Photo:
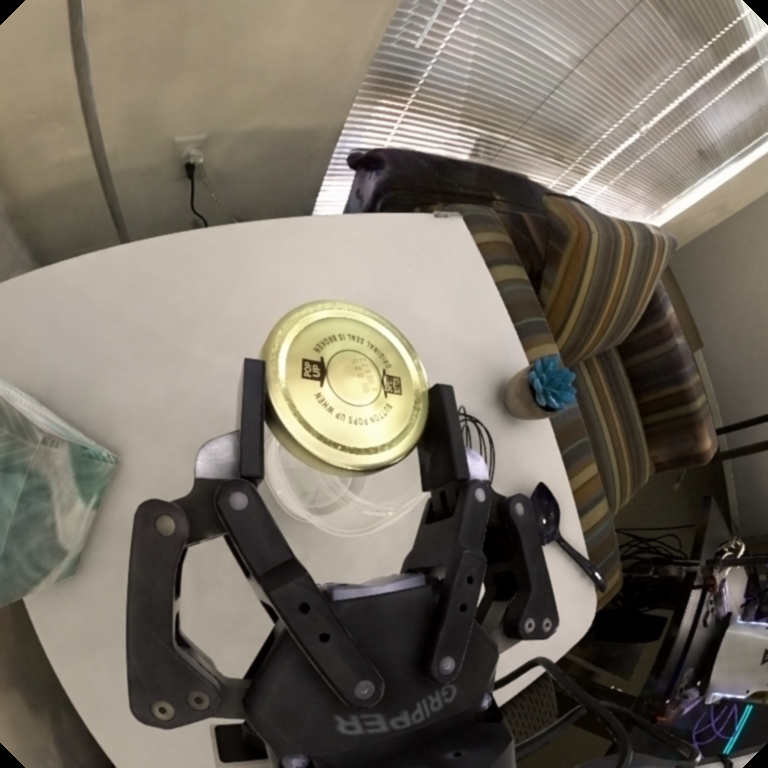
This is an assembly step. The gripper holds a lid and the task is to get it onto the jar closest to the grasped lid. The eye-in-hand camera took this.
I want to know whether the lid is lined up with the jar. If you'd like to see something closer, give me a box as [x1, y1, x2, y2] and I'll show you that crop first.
[120, 140, 580, 600]
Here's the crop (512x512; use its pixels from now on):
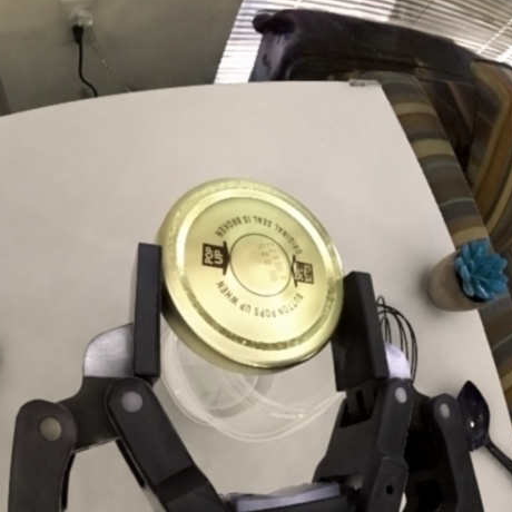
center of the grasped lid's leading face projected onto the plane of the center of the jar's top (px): [239, 285]
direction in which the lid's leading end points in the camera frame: [-0.50, 0.39, 0.77]
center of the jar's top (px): [299, 335]
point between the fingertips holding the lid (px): [252, 256]
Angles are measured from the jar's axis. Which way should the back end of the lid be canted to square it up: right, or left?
It should be canted left.
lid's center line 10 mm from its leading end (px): [262, 263]
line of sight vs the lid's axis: 34 degrees
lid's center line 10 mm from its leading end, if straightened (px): [257, 266]
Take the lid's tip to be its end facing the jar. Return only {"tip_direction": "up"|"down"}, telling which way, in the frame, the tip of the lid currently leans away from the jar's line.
{"tip_direction": "down"}
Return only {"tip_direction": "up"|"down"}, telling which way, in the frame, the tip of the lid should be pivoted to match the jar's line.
{"tip_direction": "up"}
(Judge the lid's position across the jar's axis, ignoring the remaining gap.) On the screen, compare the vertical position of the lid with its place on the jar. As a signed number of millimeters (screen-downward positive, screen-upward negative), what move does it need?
+16.8 mm
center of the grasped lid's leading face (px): [248, 275]
